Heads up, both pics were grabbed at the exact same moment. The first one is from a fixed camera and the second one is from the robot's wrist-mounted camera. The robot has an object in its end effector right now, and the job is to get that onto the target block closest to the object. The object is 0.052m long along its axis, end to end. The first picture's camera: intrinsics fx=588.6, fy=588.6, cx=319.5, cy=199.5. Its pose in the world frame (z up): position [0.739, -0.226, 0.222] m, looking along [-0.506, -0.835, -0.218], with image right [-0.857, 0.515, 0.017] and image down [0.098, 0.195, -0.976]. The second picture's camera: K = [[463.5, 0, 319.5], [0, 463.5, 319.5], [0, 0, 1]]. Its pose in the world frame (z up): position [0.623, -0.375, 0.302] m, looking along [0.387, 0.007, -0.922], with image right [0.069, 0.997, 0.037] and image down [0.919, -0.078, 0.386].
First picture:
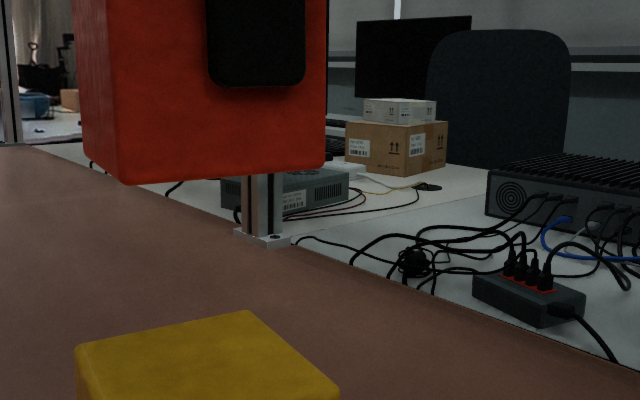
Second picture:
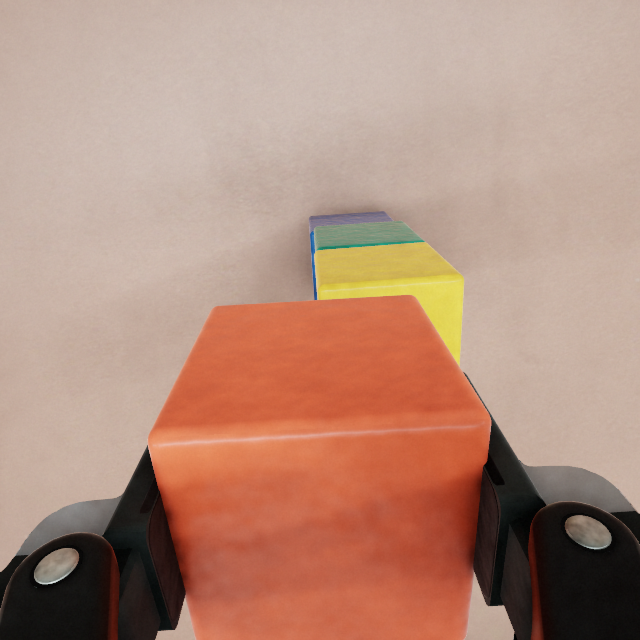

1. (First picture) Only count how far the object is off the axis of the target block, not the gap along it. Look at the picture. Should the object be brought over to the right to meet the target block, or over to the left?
left
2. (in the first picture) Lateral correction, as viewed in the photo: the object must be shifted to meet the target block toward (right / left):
Left
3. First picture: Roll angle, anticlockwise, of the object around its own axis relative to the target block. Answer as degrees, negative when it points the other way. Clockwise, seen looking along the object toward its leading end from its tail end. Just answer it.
-1.0
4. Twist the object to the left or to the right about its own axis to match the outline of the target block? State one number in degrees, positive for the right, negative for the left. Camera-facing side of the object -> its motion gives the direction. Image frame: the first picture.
1.0
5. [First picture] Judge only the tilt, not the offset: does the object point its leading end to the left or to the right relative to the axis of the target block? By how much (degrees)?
0.7° right
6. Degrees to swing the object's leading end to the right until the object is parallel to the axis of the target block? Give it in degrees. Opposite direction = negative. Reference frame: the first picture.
-0.7
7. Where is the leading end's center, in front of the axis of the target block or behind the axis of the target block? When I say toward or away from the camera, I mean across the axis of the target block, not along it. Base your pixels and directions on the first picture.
behind
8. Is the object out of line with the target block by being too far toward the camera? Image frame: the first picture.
No
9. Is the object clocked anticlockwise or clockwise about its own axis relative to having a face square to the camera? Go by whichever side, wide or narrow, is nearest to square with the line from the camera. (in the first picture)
anticlockwise
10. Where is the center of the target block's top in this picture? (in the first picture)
(199, 362)
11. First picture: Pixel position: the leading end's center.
(198, 163)
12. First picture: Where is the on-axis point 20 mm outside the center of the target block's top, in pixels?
(196, 281)
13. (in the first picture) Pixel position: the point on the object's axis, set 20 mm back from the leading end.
(195, 87)
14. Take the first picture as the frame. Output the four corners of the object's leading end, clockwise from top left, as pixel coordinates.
(83, 158), (249, 147), (327, 169), (121, 188)
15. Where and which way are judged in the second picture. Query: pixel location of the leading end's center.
(319, 387)
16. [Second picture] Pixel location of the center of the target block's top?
(392, 345)
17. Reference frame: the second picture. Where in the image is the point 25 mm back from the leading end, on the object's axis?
(322, 449)
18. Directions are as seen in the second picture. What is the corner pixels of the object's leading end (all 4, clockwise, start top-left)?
(211, 303), (416, 292), (410, 458), (236, 468)
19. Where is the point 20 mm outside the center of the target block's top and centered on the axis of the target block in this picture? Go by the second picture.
(404, 373)
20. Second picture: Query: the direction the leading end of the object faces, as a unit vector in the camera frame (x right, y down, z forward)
[-0.03, -0.40, 0.92]
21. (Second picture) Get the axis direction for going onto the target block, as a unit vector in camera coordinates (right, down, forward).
[-0.04, -0.39, 0.92]
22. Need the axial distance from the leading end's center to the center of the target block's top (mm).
42.5
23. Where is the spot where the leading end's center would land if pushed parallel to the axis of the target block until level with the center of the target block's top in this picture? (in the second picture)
(314, 324)
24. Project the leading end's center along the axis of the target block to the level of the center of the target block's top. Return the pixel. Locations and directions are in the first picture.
(203, 312)
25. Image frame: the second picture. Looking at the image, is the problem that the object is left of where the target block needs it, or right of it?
It's left of it.
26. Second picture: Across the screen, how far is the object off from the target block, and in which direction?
24.7 mm to the left
